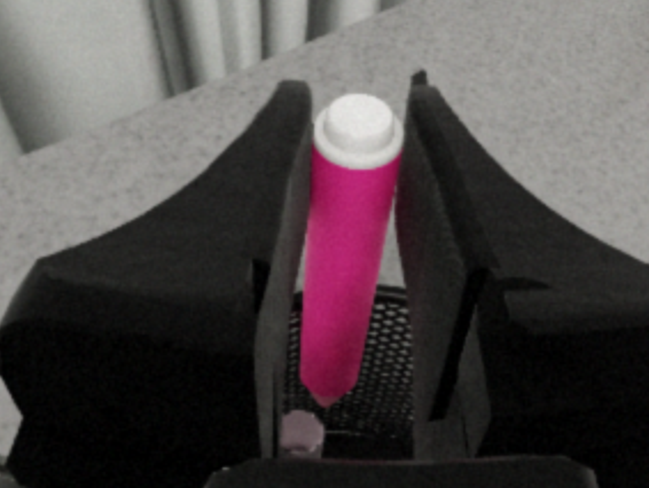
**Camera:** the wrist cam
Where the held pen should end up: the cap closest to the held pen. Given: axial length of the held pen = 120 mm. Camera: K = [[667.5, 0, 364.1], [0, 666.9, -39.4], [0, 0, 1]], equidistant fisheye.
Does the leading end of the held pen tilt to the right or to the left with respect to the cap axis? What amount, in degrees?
1° right
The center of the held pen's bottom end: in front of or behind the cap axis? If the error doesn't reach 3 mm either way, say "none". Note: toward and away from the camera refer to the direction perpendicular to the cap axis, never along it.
behind
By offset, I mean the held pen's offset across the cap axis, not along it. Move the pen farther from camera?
No
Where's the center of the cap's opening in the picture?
[298, 431]
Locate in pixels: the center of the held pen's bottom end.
[325, 403]
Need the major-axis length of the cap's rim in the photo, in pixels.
46
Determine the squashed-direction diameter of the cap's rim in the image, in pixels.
39
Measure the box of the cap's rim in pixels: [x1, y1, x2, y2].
[275, 412, 321, 451]
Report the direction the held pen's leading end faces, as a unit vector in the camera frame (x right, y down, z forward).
[-0.09, 0.87, 0.48]
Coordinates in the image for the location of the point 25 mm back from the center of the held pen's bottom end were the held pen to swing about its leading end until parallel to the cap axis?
[330, 368]
